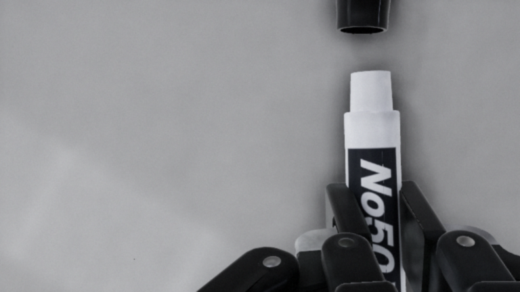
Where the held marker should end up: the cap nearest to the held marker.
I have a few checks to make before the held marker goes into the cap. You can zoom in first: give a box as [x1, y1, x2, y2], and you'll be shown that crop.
[240, 0, 490, 250]
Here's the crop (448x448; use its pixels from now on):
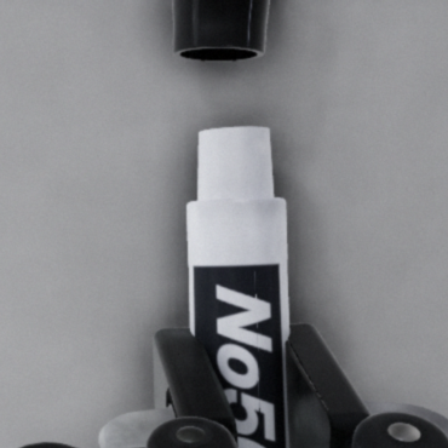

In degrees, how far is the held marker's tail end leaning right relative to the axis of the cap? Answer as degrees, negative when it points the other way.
+4

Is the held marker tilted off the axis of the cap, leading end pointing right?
No

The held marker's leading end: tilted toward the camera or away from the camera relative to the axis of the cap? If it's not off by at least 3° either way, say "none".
none
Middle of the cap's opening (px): [218, 54]
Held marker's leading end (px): [233, 130]
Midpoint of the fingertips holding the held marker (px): [233, 375]
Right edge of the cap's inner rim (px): [257, 54]
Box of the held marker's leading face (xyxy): [198, 126, 269, 135]
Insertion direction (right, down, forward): [0.03, -1.00, -0.05]
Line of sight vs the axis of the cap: 81°
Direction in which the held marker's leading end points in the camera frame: [-0.03, -1.00, -0.02]
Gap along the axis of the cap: 13.1 mm
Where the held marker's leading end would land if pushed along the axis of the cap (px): [236, 54]
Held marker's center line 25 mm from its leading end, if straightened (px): [227, 274]
